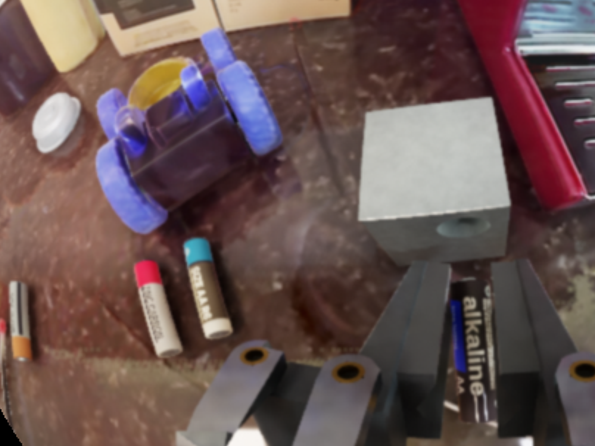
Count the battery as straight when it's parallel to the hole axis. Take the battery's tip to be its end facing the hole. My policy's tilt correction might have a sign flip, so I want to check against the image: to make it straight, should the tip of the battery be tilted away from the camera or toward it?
The tip should be tilted away from the camera.
